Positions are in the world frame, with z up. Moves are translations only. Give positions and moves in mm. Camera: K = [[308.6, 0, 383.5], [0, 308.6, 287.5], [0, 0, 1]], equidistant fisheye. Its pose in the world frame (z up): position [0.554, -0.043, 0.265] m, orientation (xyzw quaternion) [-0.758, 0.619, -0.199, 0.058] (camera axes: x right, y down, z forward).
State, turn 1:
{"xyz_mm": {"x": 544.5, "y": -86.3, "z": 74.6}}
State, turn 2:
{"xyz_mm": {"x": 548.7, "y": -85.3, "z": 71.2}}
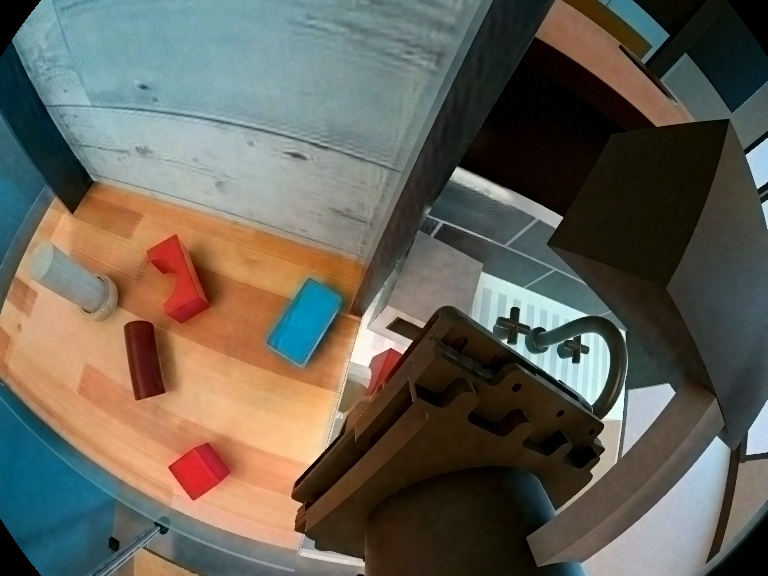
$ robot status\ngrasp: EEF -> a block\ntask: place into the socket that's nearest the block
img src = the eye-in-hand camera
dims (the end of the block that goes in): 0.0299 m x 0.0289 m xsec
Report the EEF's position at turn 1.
{"x": 544.5, "y": -86.3, "z": 74.6}
